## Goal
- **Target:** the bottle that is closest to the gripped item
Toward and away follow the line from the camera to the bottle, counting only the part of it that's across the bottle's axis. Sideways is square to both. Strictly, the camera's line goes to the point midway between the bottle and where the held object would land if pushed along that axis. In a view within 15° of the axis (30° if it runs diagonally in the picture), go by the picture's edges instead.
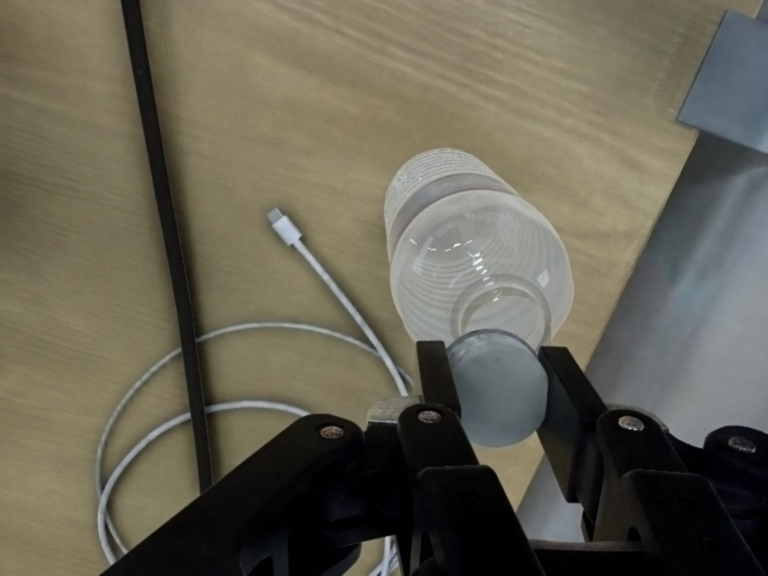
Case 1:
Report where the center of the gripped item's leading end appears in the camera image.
(488, 382)
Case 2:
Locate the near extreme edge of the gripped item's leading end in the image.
(465, 333)
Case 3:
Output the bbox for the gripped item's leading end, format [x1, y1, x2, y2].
[432, 328, 543, 435]
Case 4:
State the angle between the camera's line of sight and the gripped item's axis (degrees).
20°
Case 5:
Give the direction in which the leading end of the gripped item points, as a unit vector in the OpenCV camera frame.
[-0.02, -0.15, 0.99]
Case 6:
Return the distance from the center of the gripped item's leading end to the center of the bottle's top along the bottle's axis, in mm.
28.7 mm
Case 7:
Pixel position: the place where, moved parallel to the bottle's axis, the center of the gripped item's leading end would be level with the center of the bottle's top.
(471, 338)
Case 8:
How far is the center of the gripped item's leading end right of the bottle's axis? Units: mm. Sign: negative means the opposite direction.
-9.8
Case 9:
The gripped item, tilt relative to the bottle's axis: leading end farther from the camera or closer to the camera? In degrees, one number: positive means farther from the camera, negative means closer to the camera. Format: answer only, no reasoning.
9
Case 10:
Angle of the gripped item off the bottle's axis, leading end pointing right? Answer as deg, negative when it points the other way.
-4
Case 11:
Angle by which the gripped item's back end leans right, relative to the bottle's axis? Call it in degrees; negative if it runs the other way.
4
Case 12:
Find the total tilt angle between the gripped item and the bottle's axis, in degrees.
10°
